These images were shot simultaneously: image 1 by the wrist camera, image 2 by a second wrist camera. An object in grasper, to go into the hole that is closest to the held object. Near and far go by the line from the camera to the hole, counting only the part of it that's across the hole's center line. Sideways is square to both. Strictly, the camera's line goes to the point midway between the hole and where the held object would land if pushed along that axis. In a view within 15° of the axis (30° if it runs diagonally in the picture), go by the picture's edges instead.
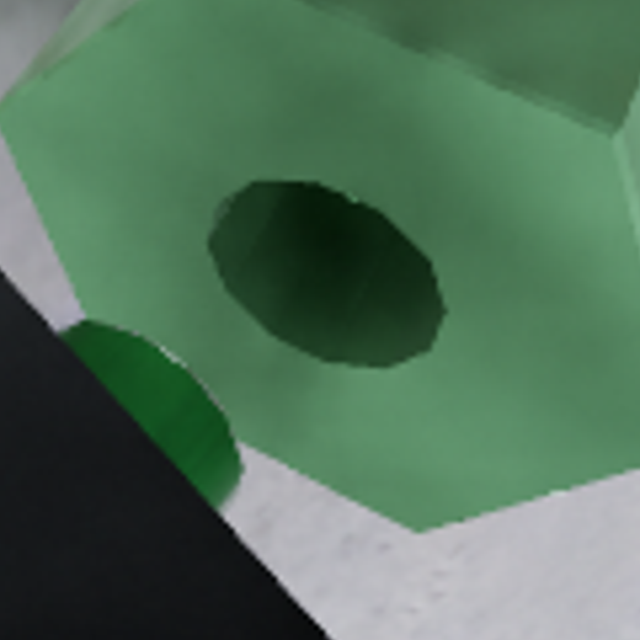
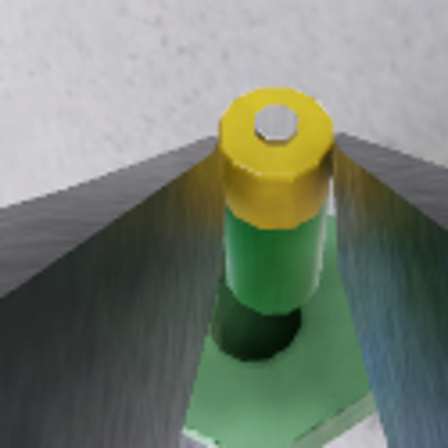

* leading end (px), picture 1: [154, 403]
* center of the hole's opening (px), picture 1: [322, 276]
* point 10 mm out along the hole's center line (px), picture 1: [272, 369]
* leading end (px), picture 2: [273, 275]
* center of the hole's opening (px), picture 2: [253, 314]
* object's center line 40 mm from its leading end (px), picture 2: [275, 147]
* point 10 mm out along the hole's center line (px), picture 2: [246, 299]
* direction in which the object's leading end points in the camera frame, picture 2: [-0.05, 0.45, 0.89]
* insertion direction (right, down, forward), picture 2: [0.07, 0.32, 0.95]
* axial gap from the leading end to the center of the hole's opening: 18 mm
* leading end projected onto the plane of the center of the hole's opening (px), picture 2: [283, 305]
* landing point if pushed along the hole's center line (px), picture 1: [257, 229]
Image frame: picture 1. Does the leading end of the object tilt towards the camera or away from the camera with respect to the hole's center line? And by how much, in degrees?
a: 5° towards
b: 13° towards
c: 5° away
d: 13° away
a
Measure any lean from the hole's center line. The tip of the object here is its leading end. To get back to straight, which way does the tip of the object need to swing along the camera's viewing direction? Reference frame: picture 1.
Away from the camera
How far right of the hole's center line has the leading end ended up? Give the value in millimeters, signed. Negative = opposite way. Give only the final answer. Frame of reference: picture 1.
-6
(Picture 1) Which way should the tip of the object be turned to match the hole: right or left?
Left
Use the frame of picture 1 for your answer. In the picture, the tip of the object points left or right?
right
